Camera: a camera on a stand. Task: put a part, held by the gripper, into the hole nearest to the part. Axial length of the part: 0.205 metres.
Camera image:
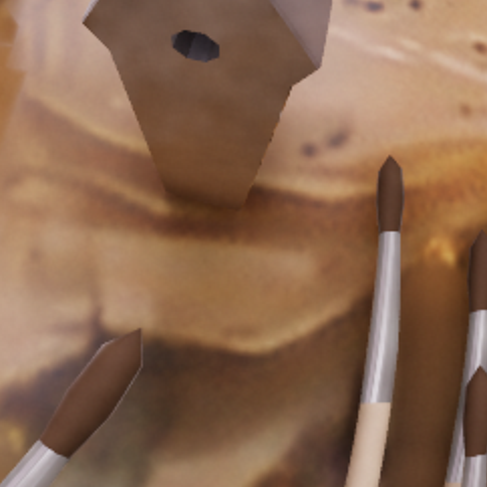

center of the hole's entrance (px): [195, 46]
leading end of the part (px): [141, 327]
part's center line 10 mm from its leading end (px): [95, 395]
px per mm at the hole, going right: 7.5
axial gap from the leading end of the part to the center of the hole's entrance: 34.6 mm
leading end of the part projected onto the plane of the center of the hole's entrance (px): [229, 90]
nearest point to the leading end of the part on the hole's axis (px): [94, 299]
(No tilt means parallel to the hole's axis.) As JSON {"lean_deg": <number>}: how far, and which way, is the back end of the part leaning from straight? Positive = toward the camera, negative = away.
{"lean_deg": -6.0}
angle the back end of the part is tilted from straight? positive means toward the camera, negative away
-6.0°
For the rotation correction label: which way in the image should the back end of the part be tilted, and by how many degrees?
Right, 9.1°
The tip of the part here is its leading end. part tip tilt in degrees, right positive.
9.1
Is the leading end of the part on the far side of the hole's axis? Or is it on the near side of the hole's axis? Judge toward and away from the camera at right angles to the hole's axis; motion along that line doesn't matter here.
far side
